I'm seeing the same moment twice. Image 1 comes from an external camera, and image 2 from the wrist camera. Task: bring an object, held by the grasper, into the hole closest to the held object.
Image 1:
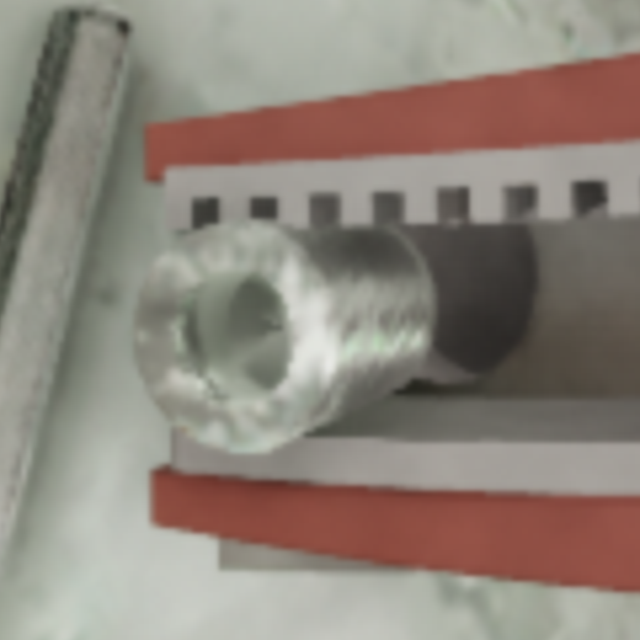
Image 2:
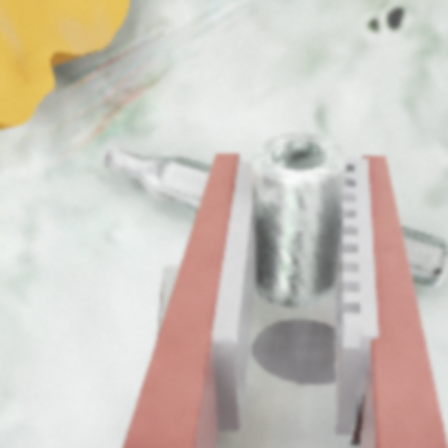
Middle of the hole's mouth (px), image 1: (445, 276)
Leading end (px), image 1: (360, 309)
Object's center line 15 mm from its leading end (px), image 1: (293, 325)
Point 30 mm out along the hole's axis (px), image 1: (282, 253)
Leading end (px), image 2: (296, 284)
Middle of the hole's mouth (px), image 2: (305, 352)
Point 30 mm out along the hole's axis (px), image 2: (330, 199)
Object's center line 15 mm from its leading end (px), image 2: (297, 211)
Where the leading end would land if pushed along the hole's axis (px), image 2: (288, 340)
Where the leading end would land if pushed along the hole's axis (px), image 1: (417, 312)

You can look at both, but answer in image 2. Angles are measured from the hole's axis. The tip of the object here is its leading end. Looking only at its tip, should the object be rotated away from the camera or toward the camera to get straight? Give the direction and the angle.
Toward the camera, 7.7°

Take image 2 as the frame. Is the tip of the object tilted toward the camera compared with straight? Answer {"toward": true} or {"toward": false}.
{"toward": false}

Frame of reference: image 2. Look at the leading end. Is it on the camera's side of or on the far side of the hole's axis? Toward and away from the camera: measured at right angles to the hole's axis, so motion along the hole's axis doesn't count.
Far side

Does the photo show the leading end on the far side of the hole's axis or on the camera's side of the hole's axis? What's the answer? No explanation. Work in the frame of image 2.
Far side

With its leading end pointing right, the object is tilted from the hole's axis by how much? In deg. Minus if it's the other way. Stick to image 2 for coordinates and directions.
+4.9

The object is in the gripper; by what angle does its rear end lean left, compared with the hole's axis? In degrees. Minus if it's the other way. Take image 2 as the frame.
+4.9

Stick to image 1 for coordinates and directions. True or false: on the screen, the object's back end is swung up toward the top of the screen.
False

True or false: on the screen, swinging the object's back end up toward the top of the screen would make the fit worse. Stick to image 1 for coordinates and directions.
False

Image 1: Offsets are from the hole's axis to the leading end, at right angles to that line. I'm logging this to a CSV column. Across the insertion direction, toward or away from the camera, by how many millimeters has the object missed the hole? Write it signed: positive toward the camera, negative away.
-2.3
